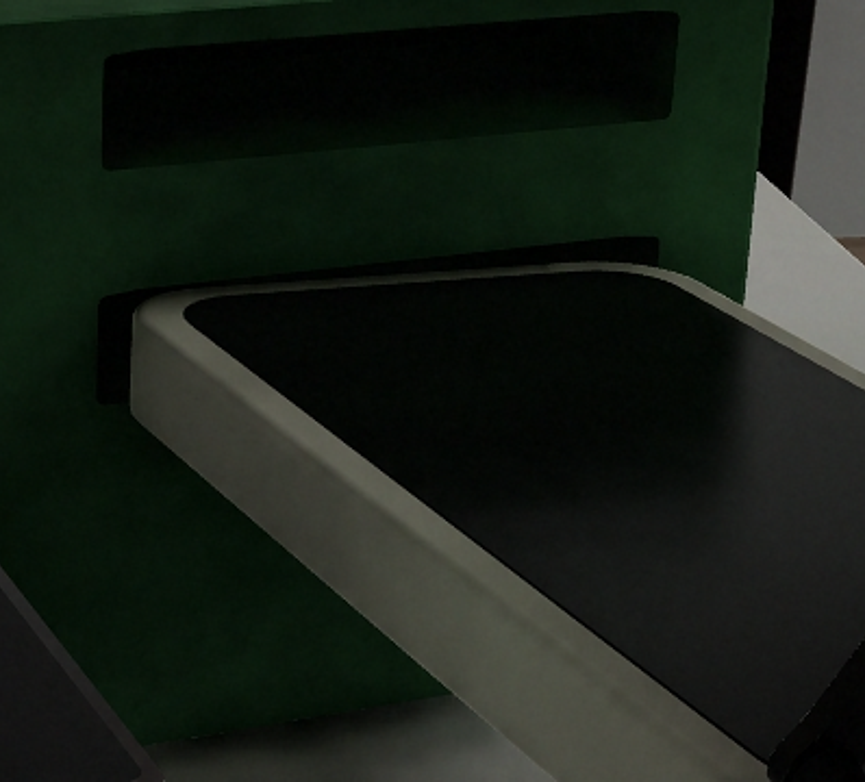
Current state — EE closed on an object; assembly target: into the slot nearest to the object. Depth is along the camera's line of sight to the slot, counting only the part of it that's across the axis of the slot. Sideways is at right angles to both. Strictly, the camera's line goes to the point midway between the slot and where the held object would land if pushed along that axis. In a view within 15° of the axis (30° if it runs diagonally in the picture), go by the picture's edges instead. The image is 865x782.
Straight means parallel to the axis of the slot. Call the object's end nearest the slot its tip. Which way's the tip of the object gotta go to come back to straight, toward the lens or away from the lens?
Toward
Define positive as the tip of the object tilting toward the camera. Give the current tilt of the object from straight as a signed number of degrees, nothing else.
-3
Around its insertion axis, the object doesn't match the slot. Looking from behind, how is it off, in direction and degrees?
Clockwise by 2°
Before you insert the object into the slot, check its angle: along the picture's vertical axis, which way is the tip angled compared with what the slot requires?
Down
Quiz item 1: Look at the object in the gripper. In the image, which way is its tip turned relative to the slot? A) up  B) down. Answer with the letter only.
B
